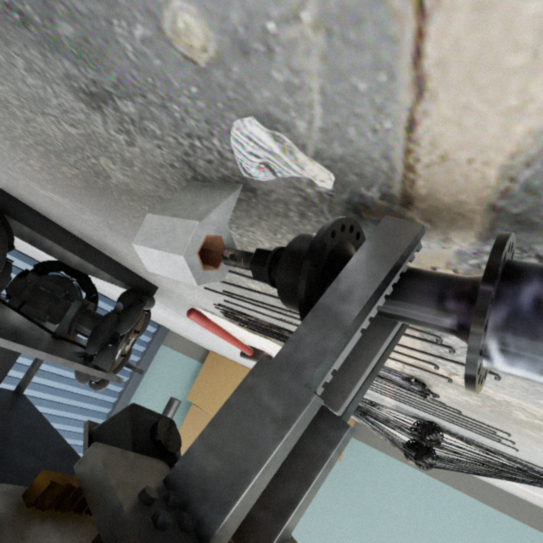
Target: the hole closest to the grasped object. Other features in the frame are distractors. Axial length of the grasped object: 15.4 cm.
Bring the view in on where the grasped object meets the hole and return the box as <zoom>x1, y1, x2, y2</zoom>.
<zoom>140, 160, 310, 330</zoom>
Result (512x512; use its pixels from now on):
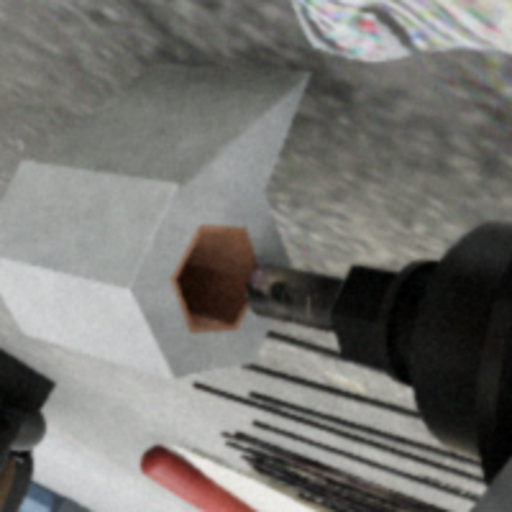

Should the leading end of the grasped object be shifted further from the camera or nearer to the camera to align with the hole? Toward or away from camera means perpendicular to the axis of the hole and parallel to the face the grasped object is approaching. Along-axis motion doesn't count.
Nearer
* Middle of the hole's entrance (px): (218, 279)
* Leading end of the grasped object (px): (261, 289)
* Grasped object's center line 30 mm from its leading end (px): (426, 324)
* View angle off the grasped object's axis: 45°
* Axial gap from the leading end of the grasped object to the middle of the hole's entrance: 1 mm
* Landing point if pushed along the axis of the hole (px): (254, 287)
